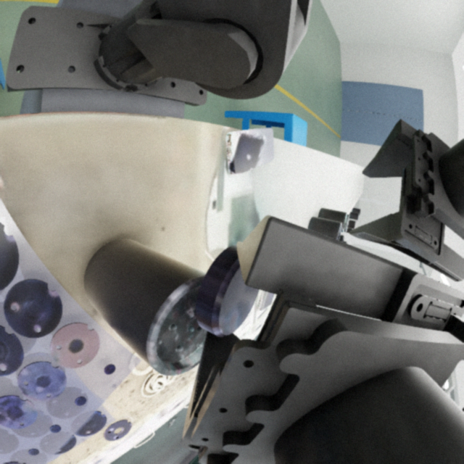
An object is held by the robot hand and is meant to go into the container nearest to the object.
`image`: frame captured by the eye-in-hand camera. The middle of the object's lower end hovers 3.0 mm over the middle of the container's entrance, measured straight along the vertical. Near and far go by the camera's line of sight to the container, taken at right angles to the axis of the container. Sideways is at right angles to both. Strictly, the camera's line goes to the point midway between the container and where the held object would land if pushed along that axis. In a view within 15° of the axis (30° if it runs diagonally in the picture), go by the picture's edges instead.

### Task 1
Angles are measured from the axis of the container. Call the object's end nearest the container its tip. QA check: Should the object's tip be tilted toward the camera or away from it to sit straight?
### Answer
The tip should be tilted 4° away from the camera.
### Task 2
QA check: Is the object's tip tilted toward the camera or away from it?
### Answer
The tip is tilted 4° toward the camera.
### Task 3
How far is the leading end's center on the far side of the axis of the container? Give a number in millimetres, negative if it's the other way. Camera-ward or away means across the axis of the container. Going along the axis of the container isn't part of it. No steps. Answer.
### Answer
2.8
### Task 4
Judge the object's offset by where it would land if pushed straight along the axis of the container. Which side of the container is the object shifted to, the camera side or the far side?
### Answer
The far side, 2.8 mm.
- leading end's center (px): [224, 288]
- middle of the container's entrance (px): [195, 330]
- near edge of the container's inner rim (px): [165, 319]
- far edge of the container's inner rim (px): [217, 336]
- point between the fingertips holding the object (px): [232, 287]
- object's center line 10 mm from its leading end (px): [238, 294]
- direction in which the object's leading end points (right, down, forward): [-0.85, -0.24, 0.48]
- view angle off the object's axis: 65°
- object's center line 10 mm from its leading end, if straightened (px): [237, 294]
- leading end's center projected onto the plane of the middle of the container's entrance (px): [221, 287]
